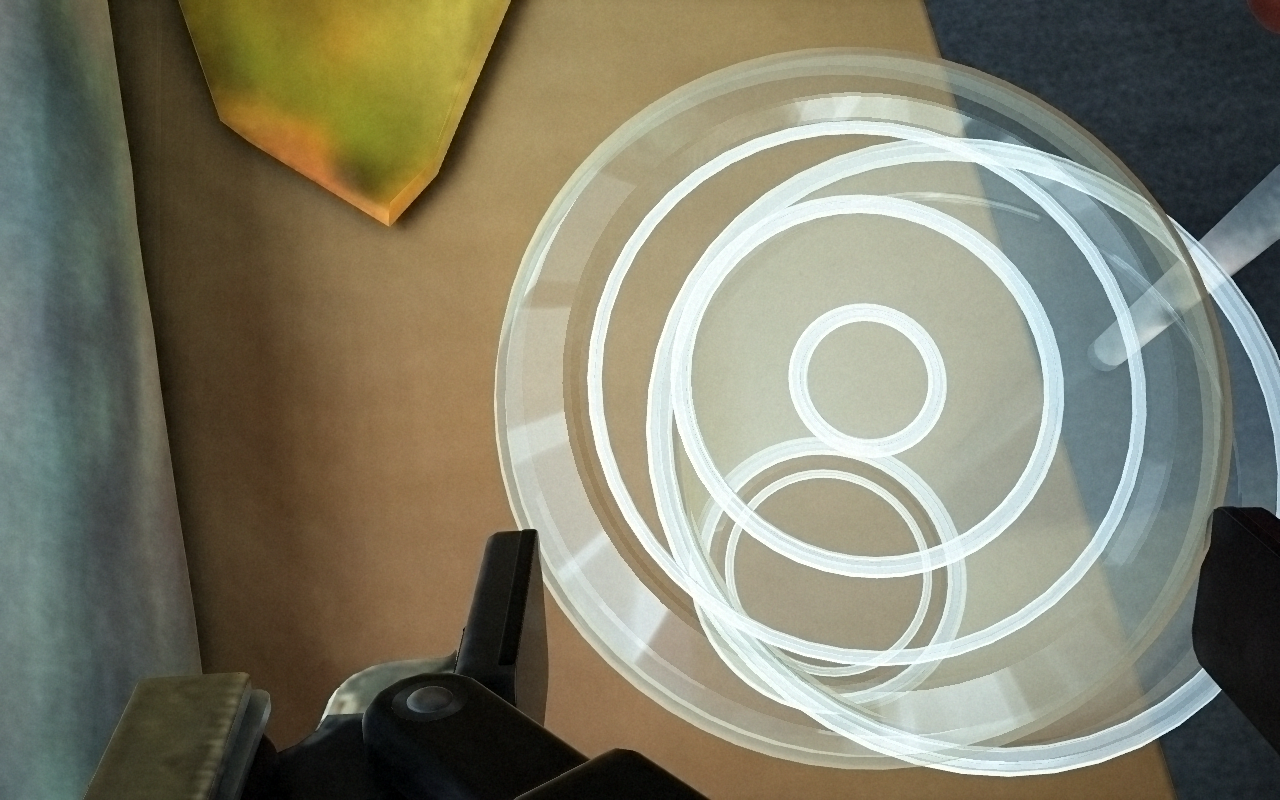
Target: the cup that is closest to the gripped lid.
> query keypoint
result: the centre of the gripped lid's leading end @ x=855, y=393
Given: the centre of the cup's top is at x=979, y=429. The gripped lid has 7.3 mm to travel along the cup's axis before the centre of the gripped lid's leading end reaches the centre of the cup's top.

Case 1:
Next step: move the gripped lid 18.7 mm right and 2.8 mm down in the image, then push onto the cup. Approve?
No. Swing the gripped lid's rear end 4° up in the image, pivoting on its leading end. Then make that move, and guide it straight on.
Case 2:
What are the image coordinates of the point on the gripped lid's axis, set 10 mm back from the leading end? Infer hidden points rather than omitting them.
x=871, y=375
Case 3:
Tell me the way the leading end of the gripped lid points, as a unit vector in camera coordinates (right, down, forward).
[-0.02, 0.23, 0.97]
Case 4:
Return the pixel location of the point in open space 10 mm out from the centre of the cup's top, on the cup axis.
x=1001, y=408
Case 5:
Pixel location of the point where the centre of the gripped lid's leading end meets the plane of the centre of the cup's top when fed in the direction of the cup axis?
x=845, y=409
